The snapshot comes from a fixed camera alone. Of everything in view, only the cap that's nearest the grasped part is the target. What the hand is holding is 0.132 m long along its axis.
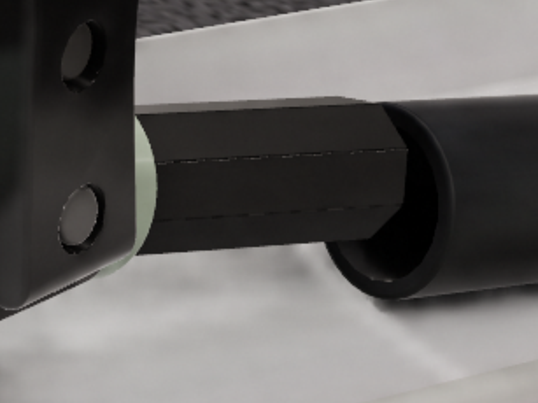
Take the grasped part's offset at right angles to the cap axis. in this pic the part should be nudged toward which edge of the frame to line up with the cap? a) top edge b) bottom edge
b
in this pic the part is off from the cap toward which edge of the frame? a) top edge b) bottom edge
a
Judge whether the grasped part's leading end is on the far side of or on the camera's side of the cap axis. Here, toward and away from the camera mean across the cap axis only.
Camera's side
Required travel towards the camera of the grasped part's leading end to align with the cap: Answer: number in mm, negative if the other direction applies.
-2.1
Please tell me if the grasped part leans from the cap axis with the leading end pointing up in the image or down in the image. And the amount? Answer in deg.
1 degree down
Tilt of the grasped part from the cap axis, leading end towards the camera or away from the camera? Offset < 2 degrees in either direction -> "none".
Away
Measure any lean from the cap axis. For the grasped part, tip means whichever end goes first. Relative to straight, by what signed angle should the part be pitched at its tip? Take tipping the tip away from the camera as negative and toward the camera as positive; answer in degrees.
+6°
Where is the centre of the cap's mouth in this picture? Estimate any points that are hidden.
(381, 201)
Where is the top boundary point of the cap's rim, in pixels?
(374, 120)
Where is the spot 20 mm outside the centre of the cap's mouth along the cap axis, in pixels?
(226, 214)
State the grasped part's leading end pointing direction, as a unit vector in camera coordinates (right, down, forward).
[0.68, -0.03, 0.73]
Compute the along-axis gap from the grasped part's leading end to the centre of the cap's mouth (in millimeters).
5.3
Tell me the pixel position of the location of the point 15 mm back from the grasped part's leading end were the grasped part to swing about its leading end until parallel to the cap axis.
(236, 176)
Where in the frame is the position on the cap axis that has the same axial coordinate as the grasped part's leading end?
(341, 204)
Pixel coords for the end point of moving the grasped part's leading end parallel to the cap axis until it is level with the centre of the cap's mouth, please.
(393, 164)
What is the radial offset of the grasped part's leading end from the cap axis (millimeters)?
4.0
